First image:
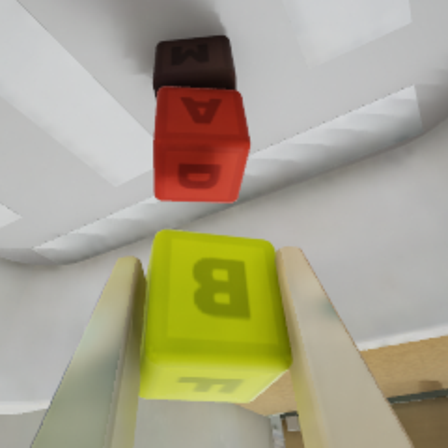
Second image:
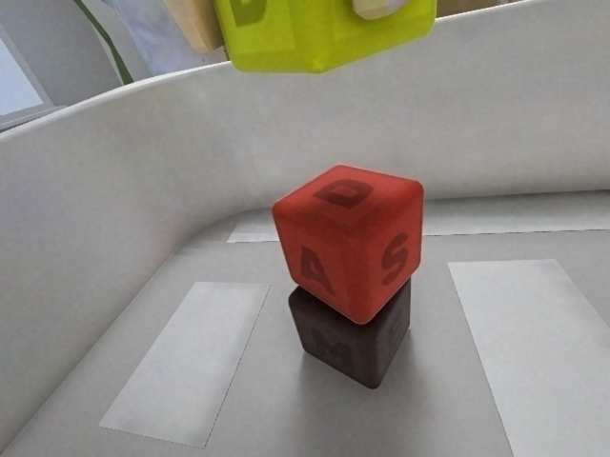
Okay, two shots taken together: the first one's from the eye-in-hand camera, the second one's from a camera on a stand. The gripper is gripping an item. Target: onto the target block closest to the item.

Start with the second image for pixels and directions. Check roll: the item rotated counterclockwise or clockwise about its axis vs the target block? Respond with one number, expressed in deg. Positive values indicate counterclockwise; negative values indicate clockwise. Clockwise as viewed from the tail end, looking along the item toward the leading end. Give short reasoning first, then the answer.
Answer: Across its leading end, its midline runs from (267, 76) to (376, 41)
Matched to the target block, that would run from (273, 76) to (370, 41)
So it's rolled about 6° clockwise
Final answer: -6

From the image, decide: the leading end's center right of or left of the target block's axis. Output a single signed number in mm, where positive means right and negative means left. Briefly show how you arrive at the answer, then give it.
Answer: Leading end at (327, 57), target block at (343, 191)
Gap along the axis ≈ 34.5 mm
Pushed straight on, it lands at (344, 189)
Its miss has a component of 0.7 px right
Scale that way ≈ 3.43 px/mm
Offset = 0.7 / 3.43 = 0.2 mm
Final answer: 0.2

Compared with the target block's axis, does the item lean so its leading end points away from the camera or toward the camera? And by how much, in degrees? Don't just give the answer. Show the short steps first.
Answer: If it were straight, the item would be seen about 85° from end-on
It's seen about 83° from end-on
Its tail end leans 85 - 83 = 2° toward the camera, so its leading end points away from the camera
Final answer: away, 2 deg

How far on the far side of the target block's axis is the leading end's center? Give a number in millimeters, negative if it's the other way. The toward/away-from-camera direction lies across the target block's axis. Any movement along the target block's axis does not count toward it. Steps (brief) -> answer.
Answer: The second image: leading end at (327, 57), target block at (343, 191)
The first image: leading end at (204, 261), target block at (199, 176)
Let g be the gap along the axis, d the offset away from the second image's camera, and s the offset to the right in the second image
s ≈ 0.2 mm
In the second image it looks 30.8 mm out along the axis: 0.88 g + 0.48 d = 30.8
In the first image it looks 0.5 mm across the axis (right is positive): 0.6 d - 0.8 s = 0.5
Solving: g = 34.4 mm, d = 1.1 mm
Final answer: 1.1

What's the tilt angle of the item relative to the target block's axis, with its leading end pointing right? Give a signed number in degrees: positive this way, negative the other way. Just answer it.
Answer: 0

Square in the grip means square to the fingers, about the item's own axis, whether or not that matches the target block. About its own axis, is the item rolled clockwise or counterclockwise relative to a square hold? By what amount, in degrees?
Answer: clockwise, 16 deg
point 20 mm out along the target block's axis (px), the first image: (201, 221)
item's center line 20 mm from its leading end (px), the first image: (206, 326)
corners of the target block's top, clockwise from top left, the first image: (155, 142), (250, 146), (235, 205), (155, 202)
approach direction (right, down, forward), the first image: [-0.03, -0.73, 0.69]
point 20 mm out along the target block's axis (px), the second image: (335, 122)
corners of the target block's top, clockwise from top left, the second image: (268, 202), (338, 161), (424, 178), (352, 238)
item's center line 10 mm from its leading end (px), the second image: (321, 3)
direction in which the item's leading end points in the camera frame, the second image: [0.18, 0.79, 0.59]
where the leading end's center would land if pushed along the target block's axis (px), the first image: (200, 178)
